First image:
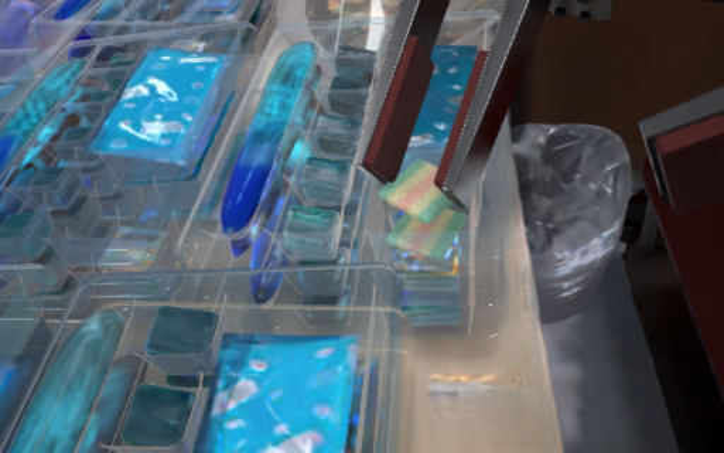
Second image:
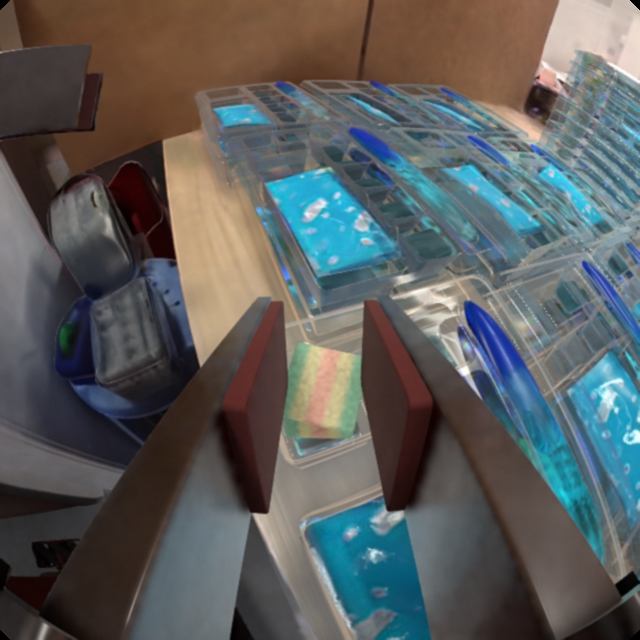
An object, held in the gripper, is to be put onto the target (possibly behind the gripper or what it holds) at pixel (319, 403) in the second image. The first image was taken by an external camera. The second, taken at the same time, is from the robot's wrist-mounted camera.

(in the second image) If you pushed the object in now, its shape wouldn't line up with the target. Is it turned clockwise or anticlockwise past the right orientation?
It's turned clockwise past it.

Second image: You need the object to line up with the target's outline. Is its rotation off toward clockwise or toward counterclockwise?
It's off toward clockwise.

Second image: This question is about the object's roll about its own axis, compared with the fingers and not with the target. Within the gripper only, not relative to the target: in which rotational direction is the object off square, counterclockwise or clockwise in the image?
Clockwise

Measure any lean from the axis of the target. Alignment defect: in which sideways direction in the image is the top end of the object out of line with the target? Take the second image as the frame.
Left

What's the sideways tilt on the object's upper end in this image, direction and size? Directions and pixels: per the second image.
Left, 4°

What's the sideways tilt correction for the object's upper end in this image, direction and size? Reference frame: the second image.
Right, 4°
